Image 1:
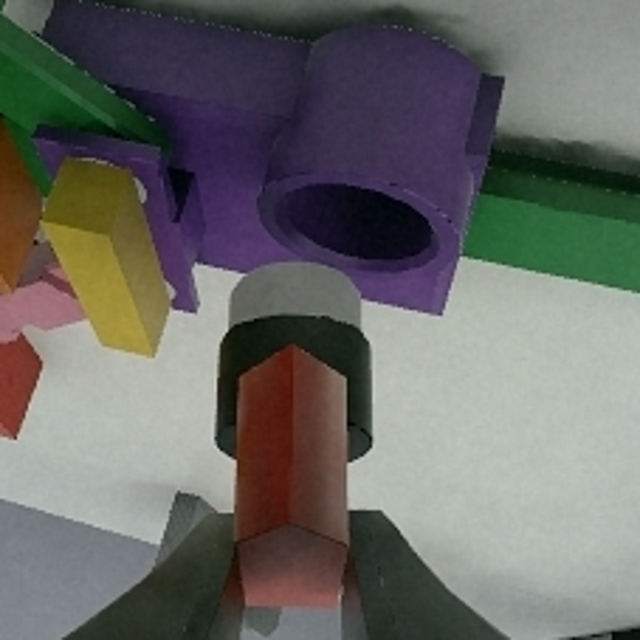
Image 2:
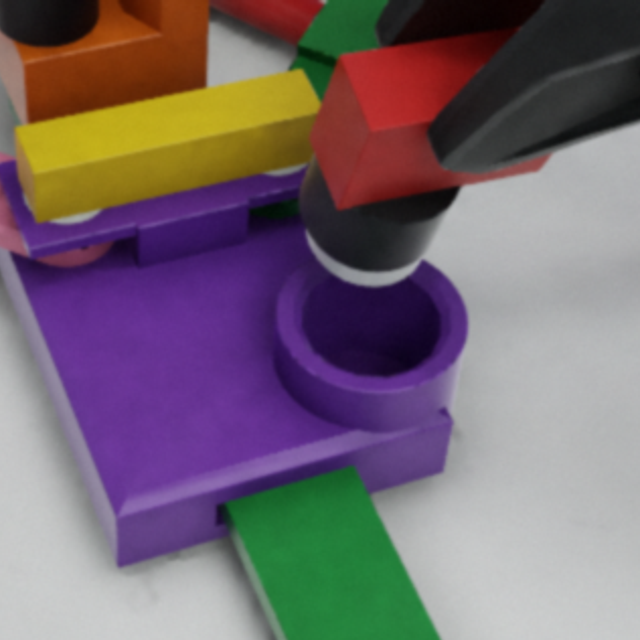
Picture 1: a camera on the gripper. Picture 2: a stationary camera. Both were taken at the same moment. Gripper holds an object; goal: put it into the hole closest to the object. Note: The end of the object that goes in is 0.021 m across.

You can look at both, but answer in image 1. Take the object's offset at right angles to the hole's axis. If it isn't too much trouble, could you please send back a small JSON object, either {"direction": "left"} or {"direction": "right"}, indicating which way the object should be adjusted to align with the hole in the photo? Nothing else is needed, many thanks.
{"direction": "right"}

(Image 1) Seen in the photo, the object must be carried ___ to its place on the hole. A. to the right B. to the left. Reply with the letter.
A

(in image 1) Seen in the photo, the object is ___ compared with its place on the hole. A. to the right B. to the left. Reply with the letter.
B

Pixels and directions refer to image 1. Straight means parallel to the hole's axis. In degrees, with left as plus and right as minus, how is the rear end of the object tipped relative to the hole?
-13°

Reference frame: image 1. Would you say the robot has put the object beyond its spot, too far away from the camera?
Yes

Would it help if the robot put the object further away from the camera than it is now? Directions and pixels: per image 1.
No

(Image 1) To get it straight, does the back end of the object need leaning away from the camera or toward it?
Away from the camera

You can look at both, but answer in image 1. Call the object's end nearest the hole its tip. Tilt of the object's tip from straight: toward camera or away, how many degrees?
Away, 5°
